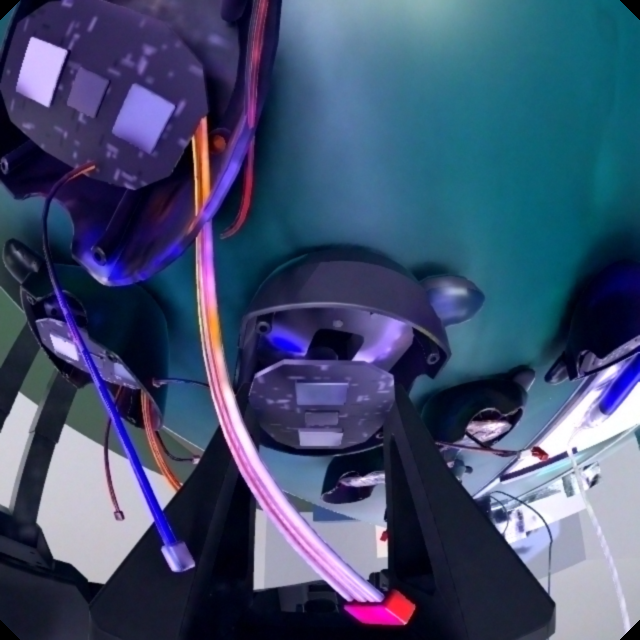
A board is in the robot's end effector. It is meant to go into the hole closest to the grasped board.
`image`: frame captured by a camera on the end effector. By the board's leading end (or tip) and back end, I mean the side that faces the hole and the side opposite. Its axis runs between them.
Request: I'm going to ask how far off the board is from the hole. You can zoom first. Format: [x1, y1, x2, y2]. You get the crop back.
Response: [190, 240, 430, 480]
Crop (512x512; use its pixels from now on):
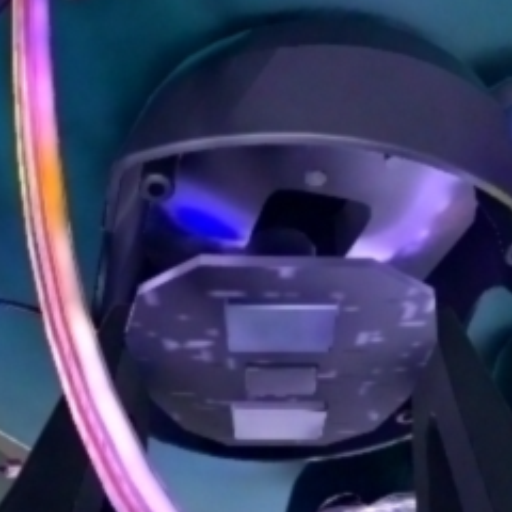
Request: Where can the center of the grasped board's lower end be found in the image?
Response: [279, 244]
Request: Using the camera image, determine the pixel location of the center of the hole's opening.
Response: [309, 228]
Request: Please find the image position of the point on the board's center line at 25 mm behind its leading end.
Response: [280, 384]
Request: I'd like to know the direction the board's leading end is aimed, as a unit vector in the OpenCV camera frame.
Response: [-0.01, -0.75, 0.66]
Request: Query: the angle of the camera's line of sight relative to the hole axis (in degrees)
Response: 53.1 degrees
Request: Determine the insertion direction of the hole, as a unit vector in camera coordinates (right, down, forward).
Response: [0.00, -0.74, 0.67]
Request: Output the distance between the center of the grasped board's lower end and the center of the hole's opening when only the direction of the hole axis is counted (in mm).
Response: 13 mm
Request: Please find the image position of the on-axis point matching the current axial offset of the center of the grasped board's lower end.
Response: [311, 284]
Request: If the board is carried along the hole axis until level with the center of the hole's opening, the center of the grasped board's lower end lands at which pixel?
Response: [279, 185]
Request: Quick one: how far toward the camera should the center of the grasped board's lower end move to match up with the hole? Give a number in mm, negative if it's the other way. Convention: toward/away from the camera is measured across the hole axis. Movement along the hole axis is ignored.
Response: -13
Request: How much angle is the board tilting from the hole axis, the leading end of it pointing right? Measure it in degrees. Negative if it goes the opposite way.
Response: -0.1
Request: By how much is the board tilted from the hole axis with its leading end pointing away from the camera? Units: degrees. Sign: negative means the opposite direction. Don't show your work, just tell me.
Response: -0.9
